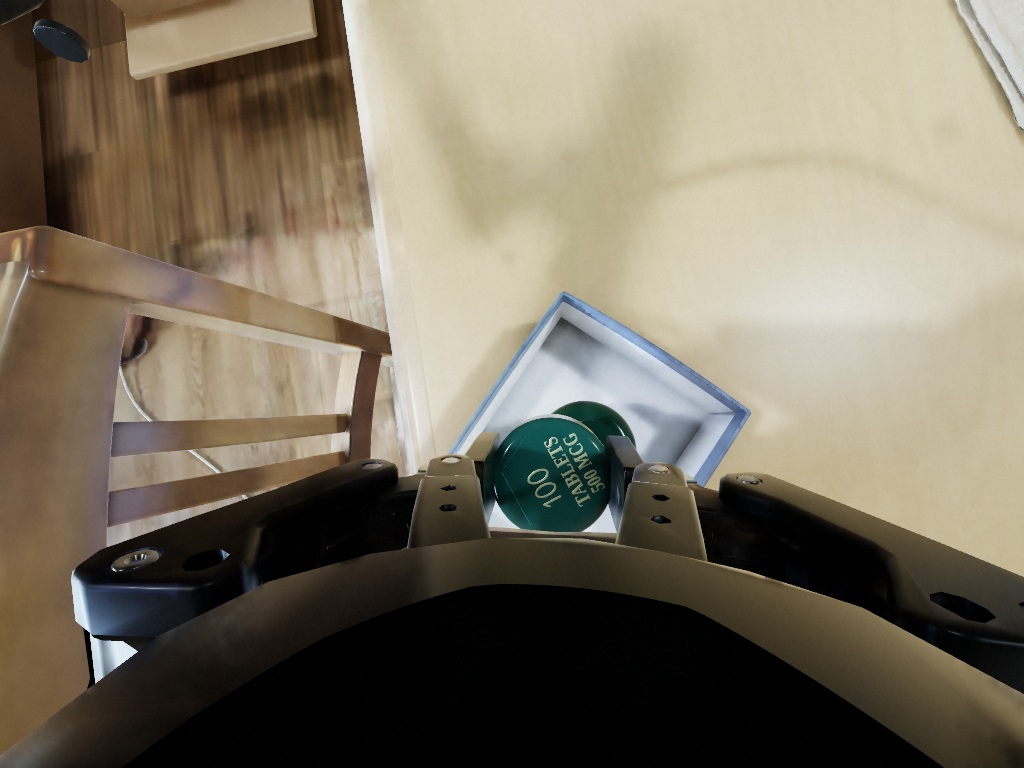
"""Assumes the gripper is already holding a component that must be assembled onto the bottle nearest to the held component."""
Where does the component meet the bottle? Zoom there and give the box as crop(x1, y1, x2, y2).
crop(440, 330, 670, 560)
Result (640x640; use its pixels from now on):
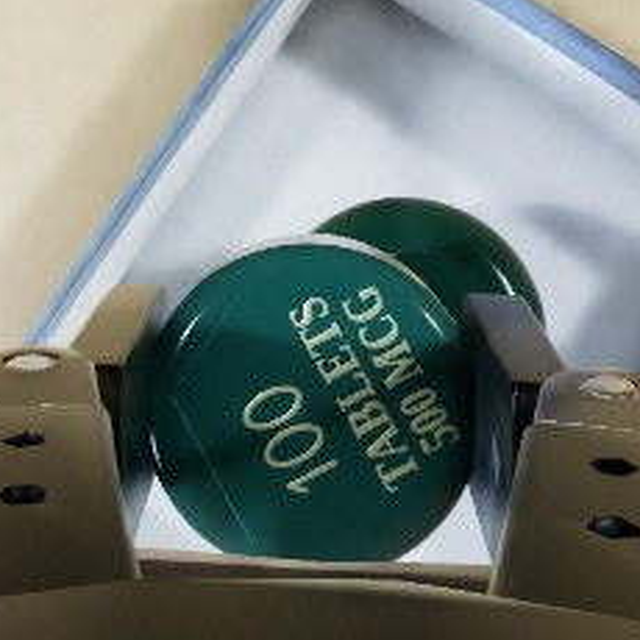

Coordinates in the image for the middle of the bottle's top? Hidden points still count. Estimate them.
(418, 350)

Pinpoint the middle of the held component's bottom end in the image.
(311, 383)

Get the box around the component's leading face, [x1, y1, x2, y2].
[163, 233, 463, 532]

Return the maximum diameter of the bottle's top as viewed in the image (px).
200

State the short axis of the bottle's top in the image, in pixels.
193

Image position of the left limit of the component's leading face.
(161, 381)

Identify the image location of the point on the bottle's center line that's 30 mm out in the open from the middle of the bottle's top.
(439, 371)

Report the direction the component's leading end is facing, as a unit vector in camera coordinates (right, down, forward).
[0.10, -0.02, 0.99]

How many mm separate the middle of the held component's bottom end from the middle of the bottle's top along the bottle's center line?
Hard to tell from nearly end-on: roughly 28 to 48 mm. A side view would help.

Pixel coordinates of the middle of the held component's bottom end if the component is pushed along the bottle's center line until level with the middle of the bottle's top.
(310, 356)

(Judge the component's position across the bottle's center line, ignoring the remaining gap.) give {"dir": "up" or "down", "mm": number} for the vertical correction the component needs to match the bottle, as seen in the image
{"dir": "up", "mm": 1.2}

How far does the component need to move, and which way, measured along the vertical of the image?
1.2 mm toward the top

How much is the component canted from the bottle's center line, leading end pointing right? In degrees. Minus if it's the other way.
1

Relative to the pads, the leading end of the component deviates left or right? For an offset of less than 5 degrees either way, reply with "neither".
neither

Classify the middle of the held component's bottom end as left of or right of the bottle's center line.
Left

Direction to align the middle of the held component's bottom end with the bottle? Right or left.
Right

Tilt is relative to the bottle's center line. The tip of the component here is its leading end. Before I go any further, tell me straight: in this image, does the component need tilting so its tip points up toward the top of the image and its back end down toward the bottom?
No

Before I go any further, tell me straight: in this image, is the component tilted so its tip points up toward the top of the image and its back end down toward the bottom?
Yes
